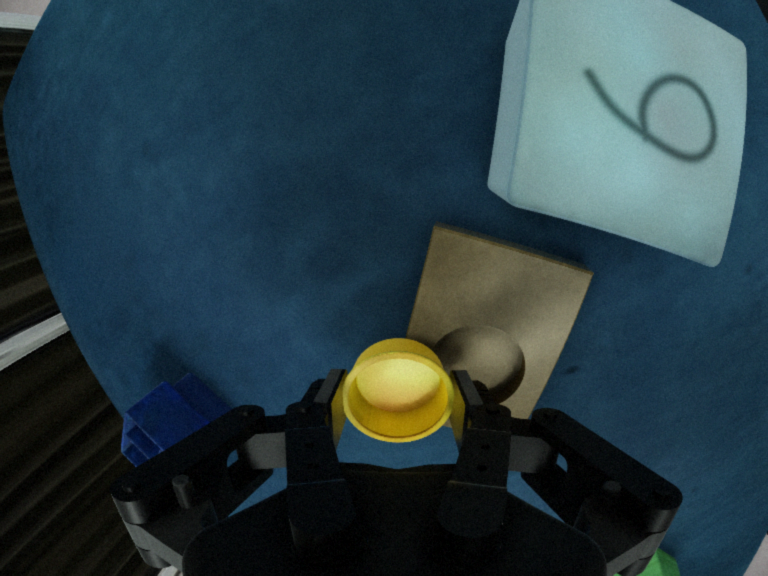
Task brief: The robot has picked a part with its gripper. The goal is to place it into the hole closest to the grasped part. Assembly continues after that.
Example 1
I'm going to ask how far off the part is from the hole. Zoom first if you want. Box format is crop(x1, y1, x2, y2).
crop(210, 130, 640, 560)
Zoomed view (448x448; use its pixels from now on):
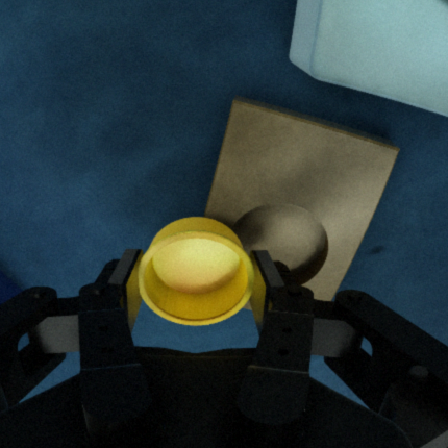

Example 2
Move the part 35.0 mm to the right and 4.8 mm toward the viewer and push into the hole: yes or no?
No. Tilt the part's rear end 10 degrees to the left, pivoting on its leading end. Then make that move, and push it straight in.

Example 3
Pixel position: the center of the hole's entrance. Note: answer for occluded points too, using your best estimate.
(277, 250)

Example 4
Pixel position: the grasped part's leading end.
(196, 257)

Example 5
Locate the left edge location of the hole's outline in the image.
(226, 242)

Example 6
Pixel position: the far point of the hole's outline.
(268, 290)

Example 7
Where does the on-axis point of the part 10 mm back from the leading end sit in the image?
(196, 270)

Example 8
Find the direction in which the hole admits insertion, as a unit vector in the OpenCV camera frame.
[0.22, -0.32, 0.92]

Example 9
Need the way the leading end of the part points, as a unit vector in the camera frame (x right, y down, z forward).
[0.04, -0.32, 0.95]

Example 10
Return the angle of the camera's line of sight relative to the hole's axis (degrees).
32

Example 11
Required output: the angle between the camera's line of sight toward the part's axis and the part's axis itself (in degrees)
33

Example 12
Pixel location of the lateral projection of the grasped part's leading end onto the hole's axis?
(277, 260)

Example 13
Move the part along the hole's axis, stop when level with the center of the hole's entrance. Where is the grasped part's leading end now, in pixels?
(199, 247)
